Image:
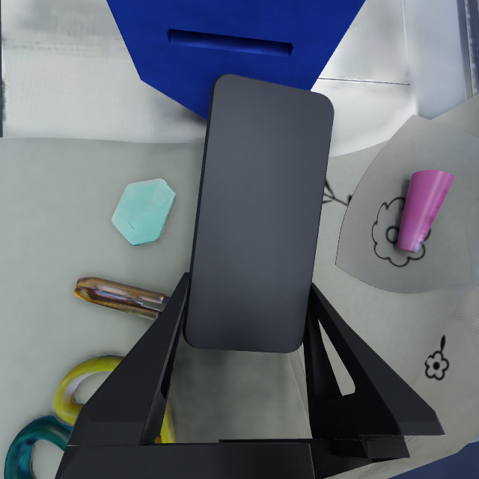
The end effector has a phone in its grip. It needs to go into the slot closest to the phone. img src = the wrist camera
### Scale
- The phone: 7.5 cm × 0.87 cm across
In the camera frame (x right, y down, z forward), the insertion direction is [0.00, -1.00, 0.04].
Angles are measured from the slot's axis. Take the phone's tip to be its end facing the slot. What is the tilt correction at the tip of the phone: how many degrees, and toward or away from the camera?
4° away from the camera
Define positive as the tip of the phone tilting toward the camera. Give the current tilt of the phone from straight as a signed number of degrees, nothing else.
4
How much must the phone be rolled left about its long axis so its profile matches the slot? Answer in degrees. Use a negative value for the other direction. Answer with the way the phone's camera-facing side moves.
1
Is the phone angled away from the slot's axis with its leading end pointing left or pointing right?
Right
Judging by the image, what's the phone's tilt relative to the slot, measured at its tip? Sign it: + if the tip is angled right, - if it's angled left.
7°
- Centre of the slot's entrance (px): (231, 43)
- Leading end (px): (276, 86)
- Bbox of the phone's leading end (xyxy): [222, 71, 328, 100]
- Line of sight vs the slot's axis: 46°
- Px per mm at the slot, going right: 1.6
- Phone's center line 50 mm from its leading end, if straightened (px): (276, 169)
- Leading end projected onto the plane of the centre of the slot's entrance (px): (276, 41)
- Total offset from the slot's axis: 27 mm
